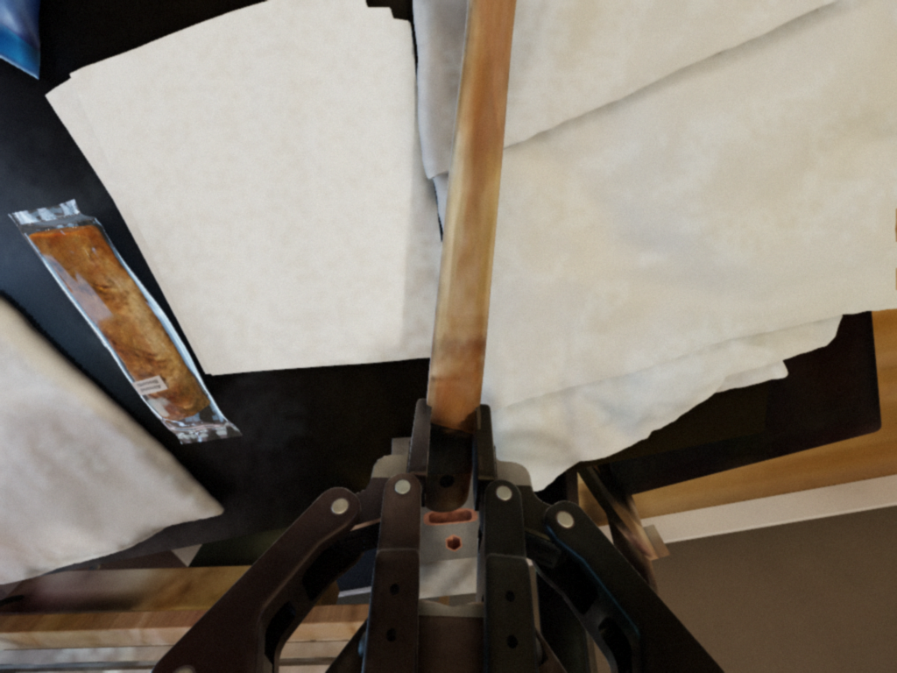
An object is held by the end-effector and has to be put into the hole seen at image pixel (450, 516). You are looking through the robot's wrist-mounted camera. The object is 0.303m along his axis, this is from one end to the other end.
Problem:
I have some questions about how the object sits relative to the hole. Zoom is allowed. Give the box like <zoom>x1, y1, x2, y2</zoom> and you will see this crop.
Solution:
<zoom>290, 360, 580, 650</zoom>
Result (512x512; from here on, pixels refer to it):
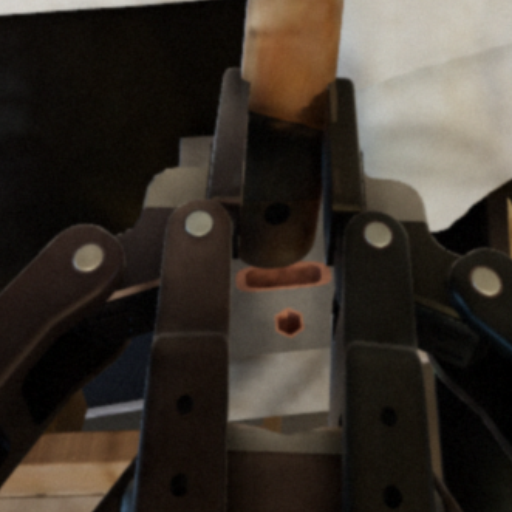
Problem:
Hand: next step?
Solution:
Swing the object's tail end 3.1° left and 2.2° toward the camera, pivoting on its leading end. Move the object 3.6 mm right and 13.2 mm away from the camera. Then push it straight in.
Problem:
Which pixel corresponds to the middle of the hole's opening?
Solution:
(283,275)
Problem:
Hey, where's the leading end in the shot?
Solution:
(271,258)
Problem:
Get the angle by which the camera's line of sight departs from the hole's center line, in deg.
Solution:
37.3°
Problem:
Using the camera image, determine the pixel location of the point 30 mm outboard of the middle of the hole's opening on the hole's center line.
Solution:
(284,206)
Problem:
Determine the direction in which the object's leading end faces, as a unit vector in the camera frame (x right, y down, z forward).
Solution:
[-0.07, 0.91, 0.41]
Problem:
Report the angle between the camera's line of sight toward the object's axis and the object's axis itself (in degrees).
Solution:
40.6°
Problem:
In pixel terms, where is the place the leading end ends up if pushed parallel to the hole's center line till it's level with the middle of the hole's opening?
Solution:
(270,314)
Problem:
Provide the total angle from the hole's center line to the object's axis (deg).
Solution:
3.8°
